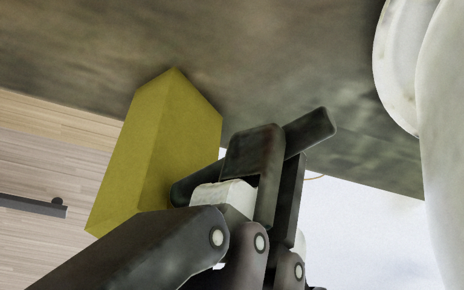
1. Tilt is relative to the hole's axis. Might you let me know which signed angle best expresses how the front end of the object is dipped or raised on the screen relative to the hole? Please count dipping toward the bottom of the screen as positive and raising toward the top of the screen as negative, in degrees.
+4°
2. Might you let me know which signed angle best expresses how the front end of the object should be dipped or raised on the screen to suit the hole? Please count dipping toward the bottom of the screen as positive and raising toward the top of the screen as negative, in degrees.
-4°
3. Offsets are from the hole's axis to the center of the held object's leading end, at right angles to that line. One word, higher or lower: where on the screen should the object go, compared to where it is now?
lower
